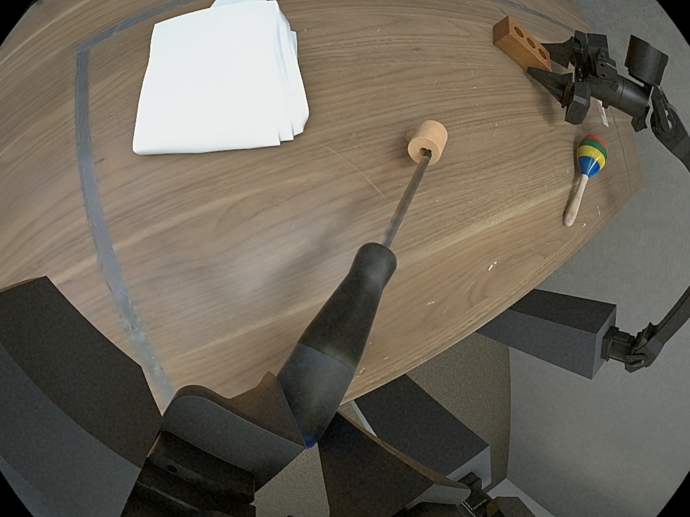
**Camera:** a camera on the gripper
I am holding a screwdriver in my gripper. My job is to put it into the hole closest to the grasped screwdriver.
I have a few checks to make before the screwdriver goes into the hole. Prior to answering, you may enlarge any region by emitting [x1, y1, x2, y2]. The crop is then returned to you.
[370, 90, 470, 190]
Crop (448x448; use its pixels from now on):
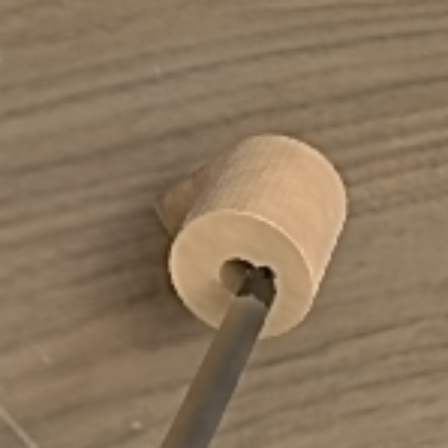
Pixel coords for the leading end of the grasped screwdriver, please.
(267, 270)
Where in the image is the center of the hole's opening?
(240, 277)
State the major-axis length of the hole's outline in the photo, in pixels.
45 px
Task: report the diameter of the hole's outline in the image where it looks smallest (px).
35 px
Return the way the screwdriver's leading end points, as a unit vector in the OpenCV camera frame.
[0.44, -0.77, 0.46]
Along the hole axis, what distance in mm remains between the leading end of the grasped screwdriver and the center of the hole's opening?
0.9 mm
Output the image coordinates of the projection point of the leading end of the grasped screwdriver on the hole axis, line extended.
(238, 279)
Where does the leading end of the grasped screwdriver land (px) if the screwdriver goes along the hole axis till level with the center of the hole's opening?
(268, 268)
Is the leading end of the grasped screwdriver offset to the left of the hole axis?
no
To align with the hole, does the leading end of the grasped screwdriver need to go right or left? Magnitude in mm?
left, 3.9 mm
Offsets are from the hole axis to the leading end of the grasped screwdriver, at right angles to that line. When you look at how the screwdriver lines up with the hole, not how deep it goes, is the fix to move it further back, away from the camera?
Yes
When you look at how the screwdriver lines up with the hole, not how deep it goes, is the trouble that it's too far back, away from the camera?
No
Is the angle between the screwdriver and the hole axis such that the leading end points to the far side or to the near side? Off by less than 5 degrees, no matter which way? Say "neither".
neither
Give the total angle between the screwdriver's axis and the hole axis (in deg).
0.2 degrees
